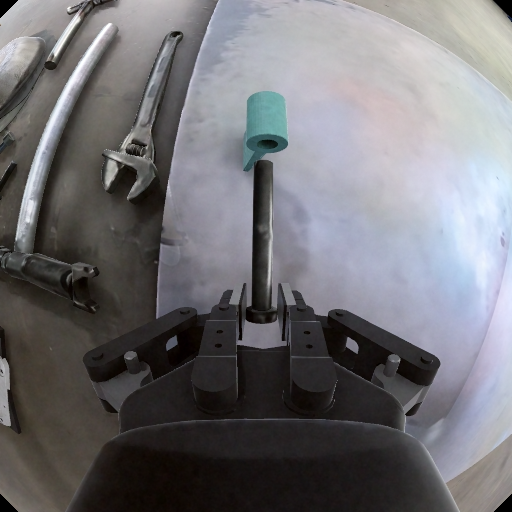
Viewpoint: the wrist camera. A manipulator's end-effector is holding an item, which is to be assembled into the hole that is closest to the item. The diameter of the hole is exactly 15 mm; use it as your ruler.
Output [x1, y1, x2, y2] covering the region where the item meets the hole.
[220, 130, 340, 250]
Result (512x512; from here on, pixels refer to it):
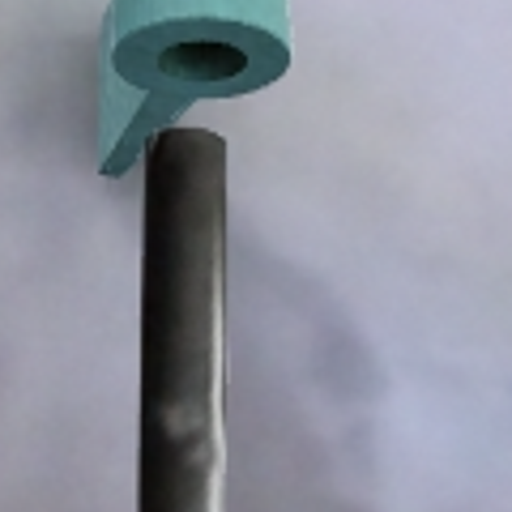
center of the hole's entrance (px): [201, 62]
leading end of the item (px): [185, 140]
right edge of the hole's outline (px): [247, 61]
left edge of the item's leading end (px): [143, 140]
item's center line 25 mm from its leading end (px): [184, 290]
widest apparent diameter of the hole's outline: 91 px
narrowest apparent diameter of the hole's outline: 41 px
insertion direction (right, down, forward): [0.00, -1.00, 0.03]
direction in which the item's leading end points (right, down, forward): [0.01, -1.00, -0.03]
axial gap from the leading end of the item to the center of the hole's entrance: 0.0155 m
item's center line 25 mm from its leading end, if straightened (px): [187, 288]
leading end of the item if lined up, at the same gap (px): [203, 144]
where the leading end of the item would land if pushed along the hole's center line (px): [184, 56]

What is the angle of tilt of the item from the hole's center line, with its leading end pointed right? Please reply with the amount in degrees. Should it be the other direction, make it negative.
1.0

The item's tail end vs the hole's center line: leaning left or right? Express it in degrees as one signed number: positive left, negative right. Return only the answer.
1.0

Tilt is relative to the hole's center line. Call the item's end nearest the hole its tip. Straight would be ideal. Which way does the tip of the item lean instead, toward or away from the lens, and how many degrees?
Toward the lens, 3.0°
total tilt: 3.1°
